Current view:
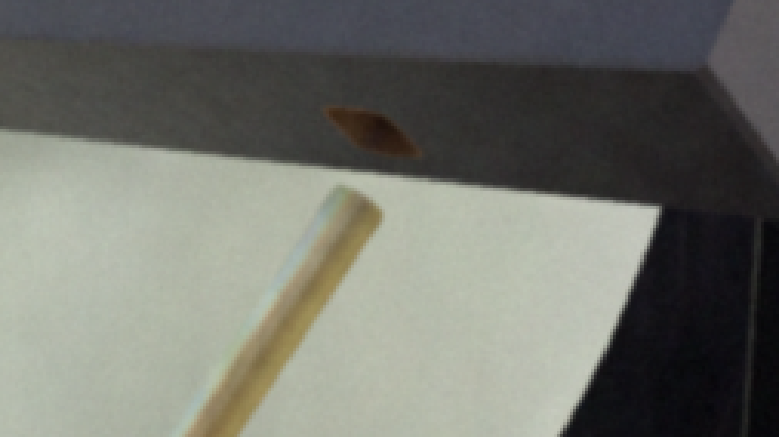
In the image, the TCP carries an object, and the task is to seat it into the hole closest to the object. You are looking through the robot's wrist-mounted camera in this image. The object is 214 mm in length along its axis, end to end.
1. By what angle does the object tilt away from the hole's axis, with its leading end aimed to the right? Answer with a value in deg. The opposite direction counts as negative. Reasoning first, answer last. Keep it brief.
Leading end at (360, 199)
10 mm back along its center line: (300, 290)
If it were straight, that would be at (313, 296)
The difference has a component of 14.7 px to the left
At about 11.34 px/mm, that's 14.7 / 11.34 = 1.3 mm
Its back end leans asin(1.3 / 10) = 7° that way, so its leading end points to the right
So: +7

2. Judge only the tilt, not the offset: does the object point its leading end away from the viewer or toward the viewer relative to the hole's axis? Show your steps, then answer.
Leading end at (360, 199)
10 mm back along its center line: (300, 290)
If it were straight, that would be at (313, 296)
The difference has a component of 2.6 px away from the viewer
At about 3.01 px/mm, that's 2.6 / 3.01 = 0.9 mm
Its back end leans asin(0.9 / 10) = 5° that way, so its leading end points toward the viewer
So: Toward

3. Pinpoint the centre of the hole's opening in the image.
(372, 132)

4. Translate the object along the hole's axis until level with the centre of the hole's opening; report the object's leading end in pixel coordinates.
(386, 147)
